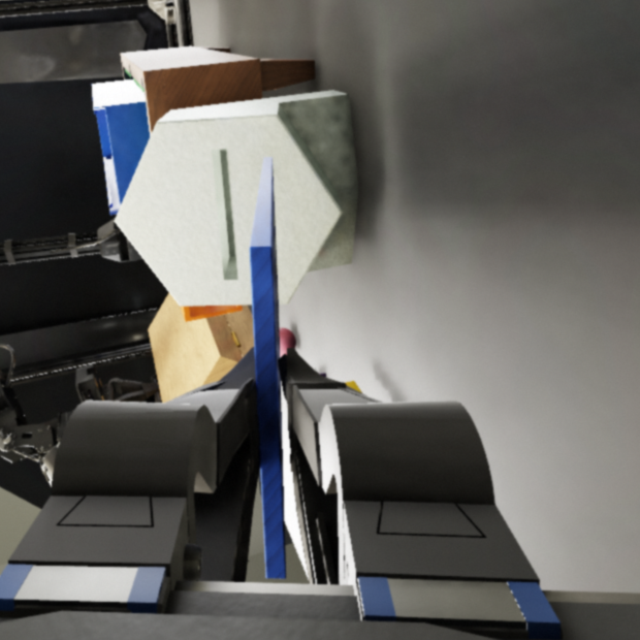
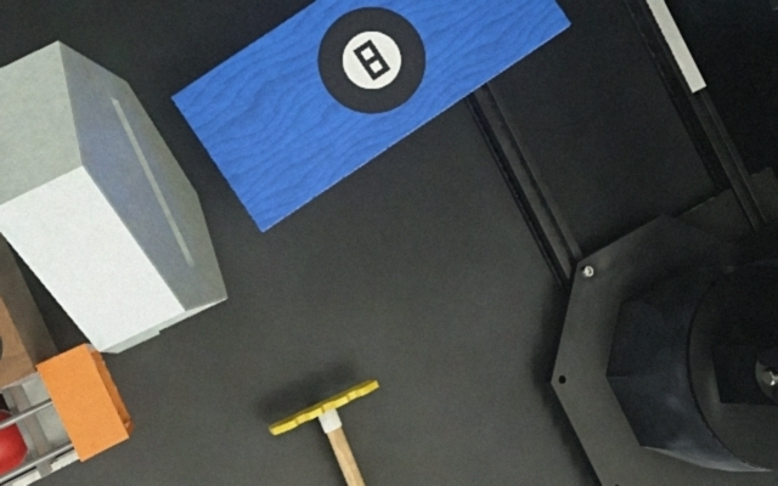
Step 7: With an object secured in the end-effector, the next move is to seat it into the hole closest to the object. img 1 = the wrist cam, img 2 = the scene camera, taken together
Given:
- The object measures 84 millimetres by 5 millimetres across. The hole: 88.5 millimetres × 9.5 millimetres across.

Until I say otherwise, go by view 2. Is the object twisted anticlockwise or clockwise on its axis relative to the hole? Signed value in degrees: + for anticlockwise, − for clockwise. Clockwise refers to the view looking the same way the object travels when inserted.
-1
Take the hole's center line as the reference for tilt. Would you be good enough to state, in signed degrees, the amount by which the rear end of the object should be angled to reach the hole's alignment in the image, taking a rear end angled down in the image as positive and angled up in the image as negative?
+8°
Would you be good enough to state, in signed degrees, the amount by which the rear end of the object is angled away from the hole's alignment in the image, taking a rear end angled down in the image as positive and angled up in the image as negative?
-8°
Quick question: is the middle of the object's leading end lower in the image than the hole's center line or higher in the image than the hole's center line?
lower
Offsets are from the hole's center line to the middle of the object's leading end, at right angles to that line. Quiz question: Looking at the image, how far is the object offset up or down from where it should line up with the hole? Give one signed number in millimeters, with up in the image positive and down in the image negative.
-5.5 mm
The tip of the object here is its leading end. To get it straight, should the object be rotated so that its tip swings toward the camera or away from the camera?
Away from the camera
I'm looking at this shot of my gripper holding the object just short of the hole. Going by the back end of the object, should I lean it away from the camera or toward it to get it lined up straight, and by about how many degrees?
Toward the camera, 4°
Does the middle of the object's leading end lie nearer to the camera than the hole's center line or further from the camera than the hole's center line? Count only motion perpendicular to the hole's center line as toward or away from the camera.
further
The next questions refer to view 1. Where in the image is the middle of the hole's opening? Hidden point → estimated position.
x=225, y=217
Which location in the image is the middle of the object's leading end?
x=271, y=228
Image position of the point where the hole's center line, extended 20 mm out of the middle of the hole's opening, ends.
x=221, y=229
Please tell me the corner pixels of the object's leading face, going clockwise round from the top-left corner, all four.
x=263, y=157, x=272, y=156, x=278, y=297, x=270, y=297
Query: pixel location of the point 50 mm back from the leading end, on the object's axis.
x=270, y=252
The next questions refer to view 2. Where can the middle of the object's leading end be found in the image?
x=216, y=164
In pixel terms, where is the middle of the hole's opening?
x=153, y=182
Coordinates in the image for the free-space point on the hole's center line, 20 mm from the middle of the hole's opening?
x=191, y=164
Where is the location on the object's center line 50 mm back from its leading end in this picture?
x=297, y=111
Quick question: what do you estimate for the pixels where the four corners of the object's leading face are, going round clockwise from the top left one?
x=170, y=97, x=173, y=99, x=262, y=232, x=261, y=231
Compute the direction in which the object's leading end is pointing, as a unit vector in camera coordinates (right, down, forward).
[-0.83, 0.56, -0.03]
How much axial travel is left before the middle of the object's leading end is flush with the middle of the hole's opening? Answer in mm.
25.3 mm
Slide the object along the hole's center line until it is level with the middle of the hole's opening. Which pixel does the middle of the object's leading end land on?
x=172, y=185
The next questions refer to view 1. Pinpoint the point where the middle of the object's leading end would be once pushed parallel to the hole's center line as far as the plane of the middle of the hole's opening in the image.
x=272, y=213
